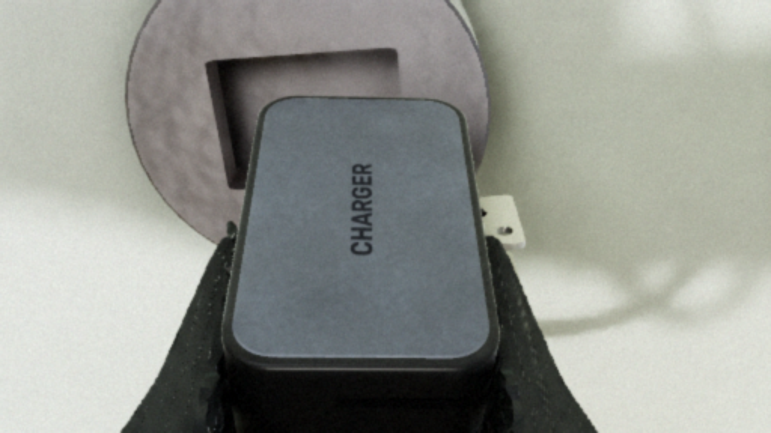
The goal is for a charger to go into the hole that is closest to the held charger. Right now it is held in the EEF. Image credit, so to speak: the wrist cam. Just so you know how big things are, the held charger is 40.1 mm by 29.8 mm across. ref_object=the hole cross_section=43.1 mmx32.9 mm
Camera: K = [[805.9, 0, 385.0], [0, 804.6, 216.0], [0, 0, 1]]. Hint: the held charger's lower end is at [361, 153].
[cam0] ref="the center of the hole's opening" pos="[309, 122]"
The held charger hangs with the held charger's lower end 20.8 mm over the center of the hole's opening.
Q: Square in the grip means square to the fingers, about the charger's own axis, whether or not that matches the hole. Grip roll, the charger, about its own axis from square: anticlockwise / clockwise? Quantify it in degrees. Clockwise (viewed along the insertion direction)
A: Clockwise, 1.1 degrees
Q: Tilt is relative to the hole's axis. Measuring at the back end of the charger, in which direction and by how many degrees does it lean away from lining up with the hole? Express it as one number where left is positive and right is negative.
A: -2.1°
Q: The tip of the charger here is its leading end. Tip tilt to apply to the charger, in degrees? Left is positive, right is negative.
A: -2.1°
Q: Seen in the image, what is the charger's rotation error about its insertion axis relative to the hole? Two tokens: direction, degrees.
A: clockwise 5.9
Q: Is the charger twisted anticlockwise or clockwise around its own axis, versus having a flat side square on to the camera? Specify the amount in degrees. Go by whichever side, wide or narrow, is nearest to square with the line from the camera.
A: Clockwise, 0.6 degrees
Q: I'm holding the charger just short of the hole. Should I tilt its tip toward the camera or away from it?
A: Away from the camera.
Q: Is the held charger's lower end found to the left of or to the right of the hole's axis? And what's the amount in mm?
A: Right, 12.2 mm
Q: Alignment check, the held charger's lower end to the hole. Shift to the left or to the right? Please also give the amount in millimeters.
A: Left, 12.2 mm
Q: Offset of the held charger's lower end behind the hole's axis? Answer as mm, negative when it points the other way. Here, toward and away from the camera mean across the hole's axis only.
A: -3.4
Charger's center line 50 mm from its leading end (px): [360, 342]
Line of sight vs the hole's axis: 23.8 degrees
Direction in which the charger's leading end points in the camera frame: [-0.02, -0.67, 0.74]
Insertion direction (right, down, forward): [-0.01, -0.50, 0.87]
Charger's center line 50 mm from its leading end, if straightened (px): [356, 292]
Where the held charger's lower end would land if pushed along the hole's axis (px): [362, 114]
